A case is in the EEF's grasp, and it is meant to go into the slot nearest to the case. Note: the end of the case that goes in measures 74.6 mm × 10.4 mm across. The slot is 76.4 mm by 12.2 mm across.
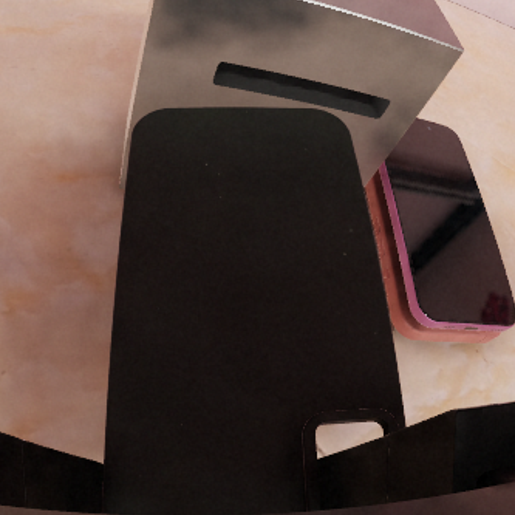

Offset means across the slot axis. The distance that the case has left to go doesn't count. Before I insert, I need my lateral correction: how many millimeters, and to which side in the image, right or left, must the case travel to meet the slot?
26.0 mm, right

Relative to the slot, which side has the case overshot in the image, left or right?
Left

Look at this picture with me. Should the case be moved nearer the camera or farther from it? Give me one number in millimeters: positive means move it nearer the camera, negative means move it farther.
-16.4 mm

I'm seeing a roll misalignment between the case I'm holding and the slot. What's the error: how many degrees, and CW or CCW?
14° CCW

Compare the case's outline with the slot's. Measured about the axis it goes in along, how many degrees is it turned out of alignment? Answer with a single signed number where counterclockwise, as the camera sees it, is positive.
+14 degrees
